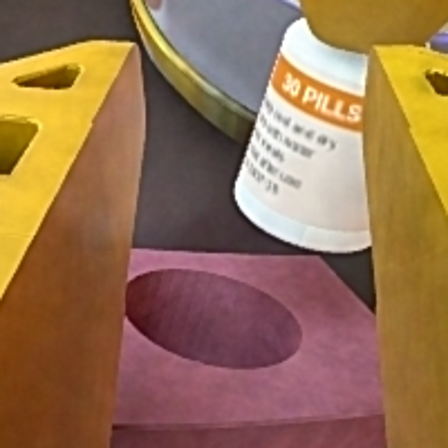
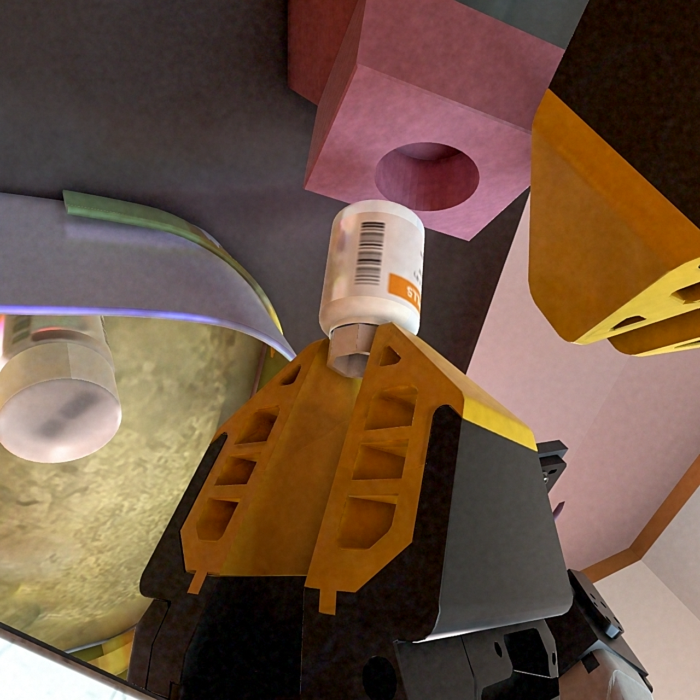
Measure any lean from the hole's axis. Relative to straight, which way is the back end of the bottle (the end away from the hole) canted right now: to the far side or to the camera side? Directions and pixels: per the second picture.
Camera side

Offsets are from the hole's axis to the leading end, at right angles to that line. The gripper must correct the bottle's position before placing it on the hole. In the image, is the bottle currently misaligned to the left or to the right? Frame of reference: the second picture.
To the left

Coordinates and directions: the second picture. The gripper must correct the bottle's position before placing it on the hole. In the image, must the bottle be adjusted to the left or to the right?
To the right

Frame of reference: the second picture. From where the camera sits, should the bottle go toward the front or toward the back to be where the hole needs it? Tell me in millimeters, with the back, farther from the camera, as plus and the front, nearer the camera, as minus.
+3 mm

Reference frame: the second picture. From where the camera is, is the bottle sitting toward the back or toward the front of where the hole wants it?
front

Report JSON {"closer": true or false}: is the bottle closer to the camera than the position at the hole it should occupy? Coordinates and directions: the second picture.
{"closer": true}
